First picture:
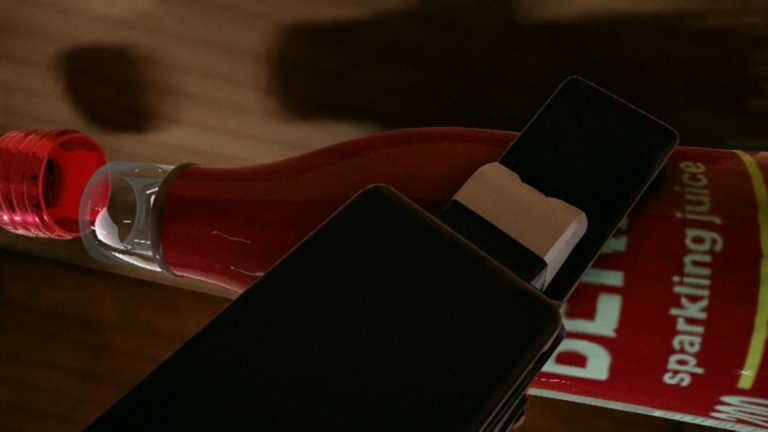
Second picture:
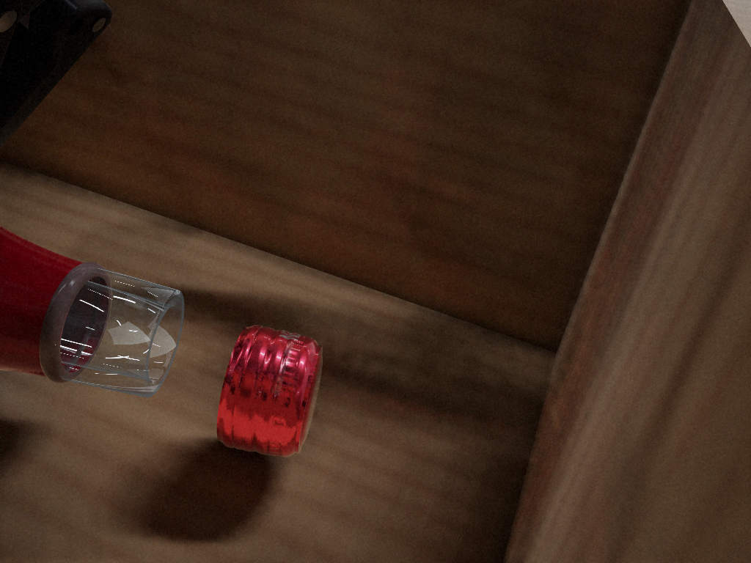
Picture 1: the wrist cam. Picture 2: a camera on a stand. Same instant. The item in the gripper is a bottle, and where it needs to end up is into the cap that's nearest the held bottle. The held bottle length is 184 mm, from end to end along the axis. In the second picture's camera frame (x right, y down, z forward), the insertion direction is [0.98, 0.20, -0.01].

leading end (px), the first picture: (114, 211)
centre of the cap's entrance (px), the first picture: (77, 185)
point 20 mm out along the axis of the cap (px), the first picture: (148, 189)
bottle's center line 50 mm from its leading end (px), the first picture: (310, 236)
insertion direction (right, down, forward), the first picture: [-0.98, -0.07, 0.20]
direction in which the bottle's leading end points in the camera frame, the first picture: [-0.97, -0.11, 0.21]
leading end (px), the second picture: (164, 343)
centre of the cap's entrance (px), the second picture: (235, 383)
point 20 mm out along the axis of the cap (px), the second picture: (150, 365)
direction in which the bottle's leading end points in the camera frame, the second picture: [0.97, 0.24, 0.00]
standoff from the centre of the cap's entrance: 16 mm
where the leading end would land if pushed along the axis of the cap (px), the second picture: (234, 358)
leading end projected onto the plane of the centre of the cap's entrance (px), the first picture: (56, 207)

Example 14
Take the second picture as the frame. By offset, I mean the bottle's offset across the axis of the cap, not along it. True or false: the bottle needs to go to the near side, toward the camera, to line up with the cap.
False

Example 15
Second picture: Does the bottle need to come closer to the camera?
No.

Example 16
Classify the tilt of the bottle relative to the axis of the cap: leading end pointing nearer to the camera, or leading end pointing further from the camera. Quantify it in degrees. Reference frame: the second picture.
further, 1°

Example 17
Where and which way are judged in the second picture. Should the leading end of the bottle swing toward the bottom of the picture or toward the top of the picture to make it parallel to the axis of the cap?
up

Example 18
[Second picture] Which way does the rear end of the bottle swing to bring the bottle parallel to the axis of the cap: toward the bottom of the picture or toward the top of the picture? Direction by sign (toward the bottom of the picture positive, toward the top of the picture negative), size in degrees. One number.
2

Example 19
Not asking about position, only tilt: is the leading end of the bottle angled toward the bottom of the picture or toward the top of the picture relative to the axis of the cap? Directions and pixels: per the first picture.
up

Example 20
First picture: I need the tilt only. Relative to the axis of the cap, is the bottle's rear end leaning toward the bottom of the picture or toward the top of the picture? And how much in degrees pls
down, 2°
